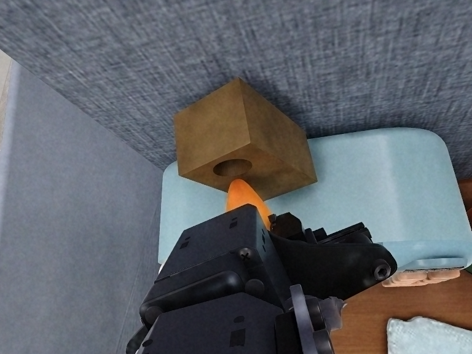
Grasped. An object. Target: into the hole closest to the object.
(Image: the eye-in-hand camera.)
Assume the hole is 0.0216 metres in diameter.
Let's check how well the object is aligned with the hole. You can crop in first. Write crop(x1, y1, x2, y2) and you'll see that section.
crop(190, 140, 290, 240)
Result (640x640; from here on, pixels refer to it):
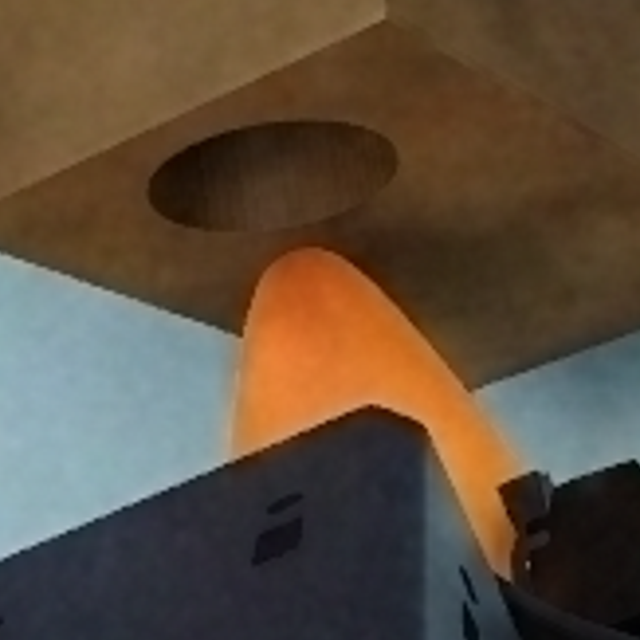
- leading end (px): (295, 253)
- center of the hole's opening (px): (273, 178)
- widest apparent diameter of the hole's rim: 254 px
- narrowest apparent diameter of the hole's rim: 106 px
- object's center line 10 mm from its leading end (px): (326, 356)
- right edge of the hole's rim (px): (399, 159)
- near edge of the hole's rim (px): (264, 123)
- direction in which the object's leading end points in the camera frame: [-0.26, -0.88, 0.40]
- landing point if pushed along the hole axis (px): (289, 216)
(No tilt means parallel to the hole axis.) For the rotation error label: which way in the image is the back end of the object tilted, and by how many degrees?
Right, 7°
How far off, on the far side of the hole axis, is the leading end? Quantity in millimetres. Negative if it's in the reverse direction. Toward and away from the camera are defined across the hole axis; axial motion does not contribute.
+8.3
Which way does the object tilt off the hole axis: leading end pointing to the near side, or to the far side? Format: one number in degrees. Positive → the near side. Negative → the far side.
-1
